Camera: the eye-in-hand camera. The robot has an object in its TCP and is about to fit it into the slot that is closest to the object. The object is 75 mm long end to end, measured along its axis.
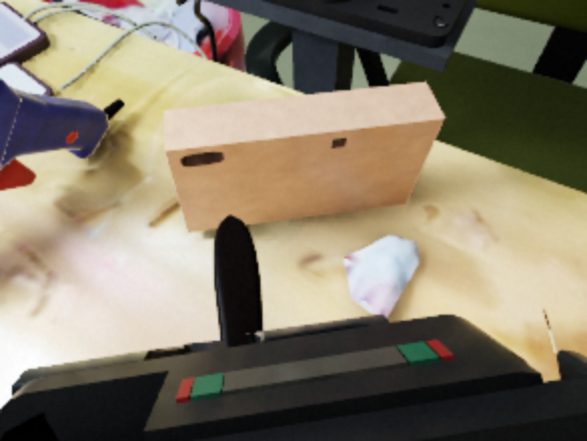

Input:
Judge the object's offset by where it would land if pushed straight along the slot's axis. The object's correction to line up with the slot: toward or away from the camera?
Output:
Away
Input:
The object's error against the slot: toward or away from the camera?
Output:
Toward
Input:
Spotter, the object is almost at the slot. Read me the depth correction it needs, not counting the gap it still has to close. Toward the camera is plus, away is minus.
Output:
-2.1 mm
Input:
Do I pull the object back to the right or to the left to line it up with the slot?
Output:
left
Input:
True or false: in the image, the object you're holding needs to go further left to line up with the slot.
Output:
True
